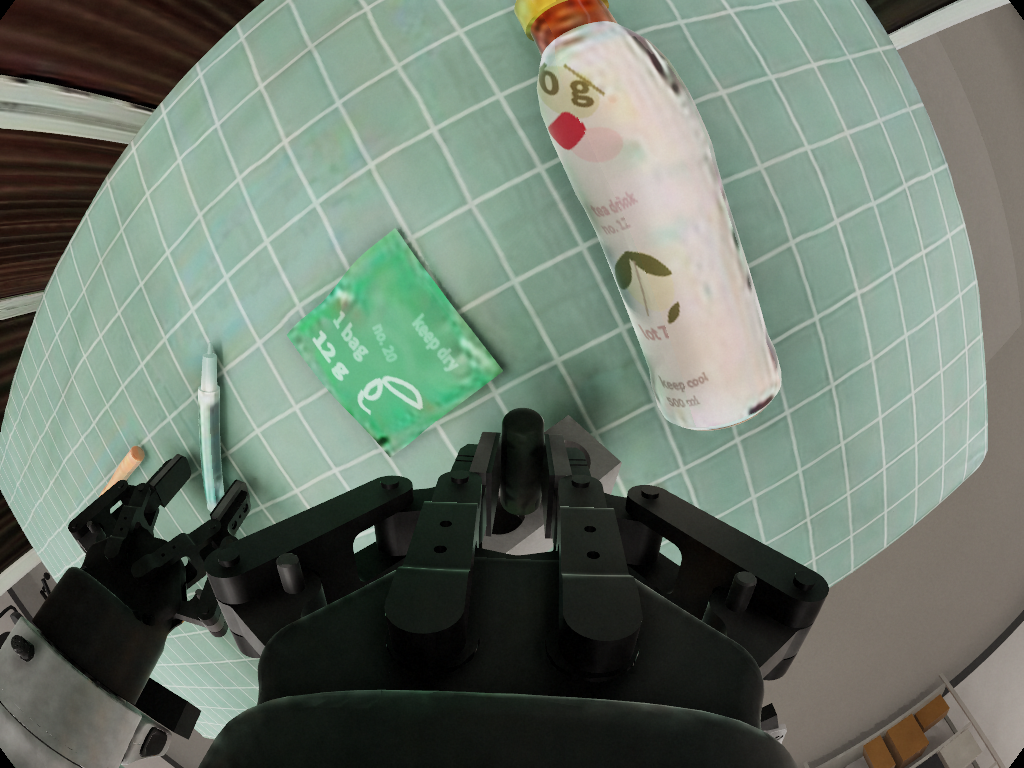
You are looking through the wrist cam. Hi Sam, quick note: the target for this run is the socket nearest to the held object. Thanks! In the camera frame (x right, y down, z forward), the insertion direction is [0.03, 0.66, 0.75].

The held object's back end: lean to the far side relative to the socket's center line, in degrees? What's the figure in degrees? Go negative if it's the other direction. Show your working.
If it were straight, the held object would be seen about 26° from end-on
It's seen about 38° from end-on
Its back end leans 38 - 26 = 12° to the far side, so its leading end points to the near side
Answer: 12

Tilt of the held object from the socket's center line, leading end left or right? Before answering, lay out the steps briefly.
Leading end at (520, 499)
30 mm back along its center line: (522, 445)
If it were straight, that would be at (519, 459)
The difference has a component of 4.1 px right
At about 2.91 px/mm, that's 4.1 / 2.91 = 1.4 mm
Its back end leans asin(1.4 / 30) = 3° that way, so its leading end points left
Answer: Left
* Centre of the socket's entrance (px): (499, 509)
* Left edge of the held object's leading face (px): (500, 500)
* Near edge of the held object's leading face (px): (522, 515)
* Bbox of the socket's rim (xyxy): [472, 486, 526, 534]
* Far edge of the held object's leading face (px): (518, 483)
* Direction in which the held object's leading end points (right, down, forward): [0.00, 0.80, 0.60]
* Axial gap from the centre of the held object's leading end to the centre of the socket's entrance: 6.0 mm
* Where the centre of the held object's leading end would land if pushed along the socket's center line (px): (520, 505)
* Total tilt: 12°
